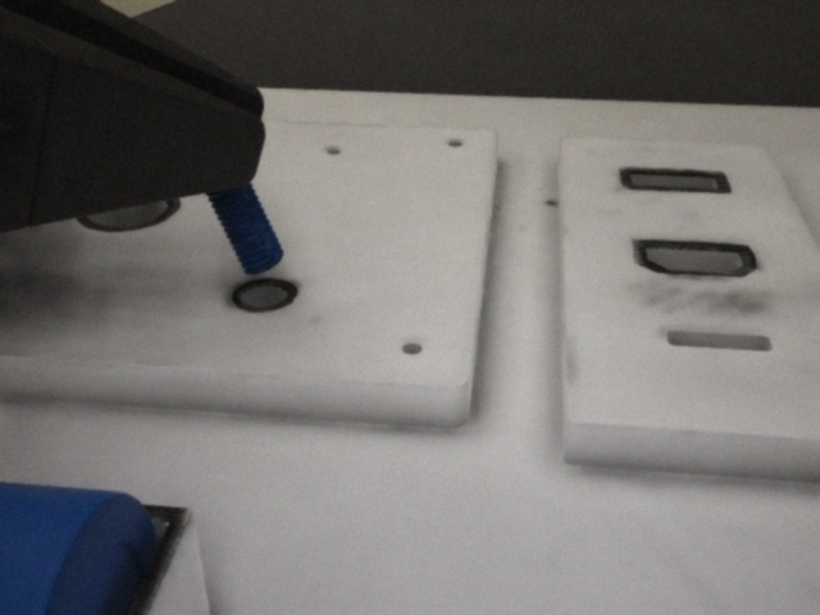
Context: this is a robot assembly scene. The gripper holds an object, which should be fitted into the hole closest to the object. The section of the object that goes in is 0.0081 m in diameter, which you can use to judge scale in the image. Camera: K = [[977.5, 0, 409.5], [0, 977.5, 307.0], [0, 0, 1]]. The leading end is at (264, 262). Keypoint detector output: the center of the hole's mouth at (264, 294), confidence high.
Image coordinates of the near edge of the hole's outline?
(265, 306)
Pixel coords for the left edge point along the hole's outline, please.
(239, 296)
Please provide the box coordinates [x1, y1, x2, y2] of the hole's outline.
[240, 282, 287, 307]
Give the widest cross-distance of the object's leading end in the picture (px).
44
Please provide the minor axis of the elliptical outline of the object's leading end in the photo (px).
18
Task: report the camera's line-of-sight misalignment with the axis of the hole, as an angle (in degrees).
59
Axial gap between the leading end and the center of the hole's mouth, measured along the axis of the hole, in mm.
4 mm
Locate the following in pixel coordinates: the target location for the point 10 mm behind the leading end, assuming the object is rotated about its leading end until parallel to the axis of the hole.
(259, 213)
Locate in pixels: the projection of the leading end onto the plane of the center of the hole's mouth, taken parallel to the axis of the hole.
(266, 283)
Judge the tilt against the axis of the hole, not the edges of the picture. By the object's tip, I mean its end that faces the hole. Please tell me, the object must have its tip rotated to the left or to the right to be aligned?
To the left.
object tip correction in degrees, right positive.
-19
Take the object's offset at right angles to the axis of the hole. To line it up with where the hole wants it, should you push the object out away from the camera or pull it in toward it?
Pull in
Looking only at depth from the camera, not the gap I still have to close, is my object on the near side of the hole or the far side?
It's on the far side.
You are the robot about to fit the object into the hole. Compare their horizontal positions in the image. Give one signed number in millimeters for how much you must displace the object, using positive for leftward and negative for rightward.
+1 mm
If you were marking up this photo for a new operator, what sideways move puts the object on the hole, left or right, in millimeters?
Left, 1 mm
